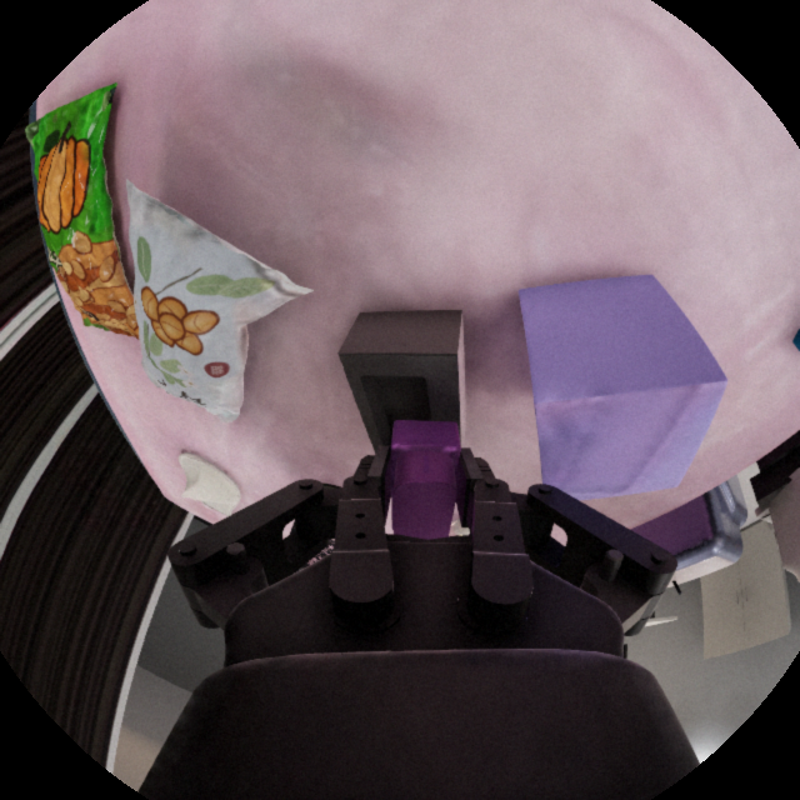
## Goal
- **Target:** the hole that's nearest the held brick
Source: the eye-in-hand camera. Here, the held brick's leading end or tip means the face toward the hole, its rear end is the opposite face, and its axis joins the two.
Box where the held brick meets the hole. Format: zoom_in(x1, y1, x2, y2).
zoom_in(240, 350, 500, 610)
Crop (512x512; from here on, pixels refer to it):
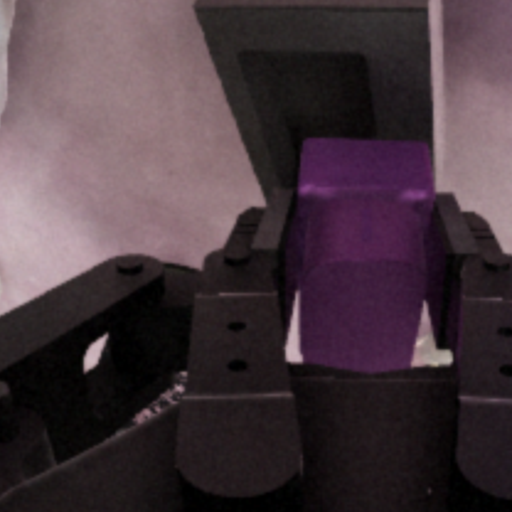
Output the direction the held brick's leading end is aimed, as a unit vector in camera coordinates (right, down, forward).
[0.05, -0.52, 0.85]
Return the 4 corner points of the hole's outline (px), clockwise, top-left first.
[234, 49], [365, 52], [386, 211], [286, 202]
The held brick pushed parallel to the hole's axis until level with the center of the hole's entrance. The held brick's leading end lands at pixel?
[369, 182]
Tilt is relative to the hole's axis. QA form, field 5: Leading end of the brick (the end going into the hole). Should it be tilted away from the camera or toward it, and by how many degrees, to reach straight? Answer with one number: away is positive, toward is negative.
-17.6°
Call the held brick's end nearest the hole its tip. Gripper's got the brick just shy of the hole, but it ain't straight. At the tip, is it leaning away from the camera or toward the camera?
Away
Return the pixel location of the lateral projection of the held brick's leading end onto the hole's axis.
[305, 194]
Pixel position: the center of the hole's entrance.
[319, 140]
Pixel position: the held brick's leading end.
[359, 235]
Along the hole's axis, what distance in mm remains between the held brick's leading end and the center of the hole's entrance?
18 mm
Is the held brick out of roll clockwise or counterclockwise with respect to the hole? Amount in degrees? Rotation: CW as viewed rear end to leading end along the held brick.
clockwise, 7.7°
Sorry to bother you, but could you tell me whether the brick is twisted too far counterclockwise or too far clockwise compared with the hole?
Clockwise
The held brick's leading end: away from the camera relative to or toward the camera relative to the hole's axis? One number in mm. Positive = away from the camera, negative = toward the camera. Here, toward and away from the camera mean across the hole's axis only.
14
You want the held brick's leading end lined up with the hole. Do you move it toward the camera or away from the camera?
toward
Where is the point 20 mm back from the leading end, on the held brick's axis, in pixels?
[359, 292]
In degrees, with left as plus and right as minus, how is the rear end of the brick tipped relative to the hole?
-6.5°
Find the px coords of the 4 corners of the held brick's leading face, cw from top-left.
[302, 136], [429, 141], [403, 312], [303, 308]
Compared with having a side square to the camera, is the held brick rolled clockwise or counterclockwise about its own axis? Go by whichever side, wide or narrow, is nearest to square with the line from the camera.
clockwise
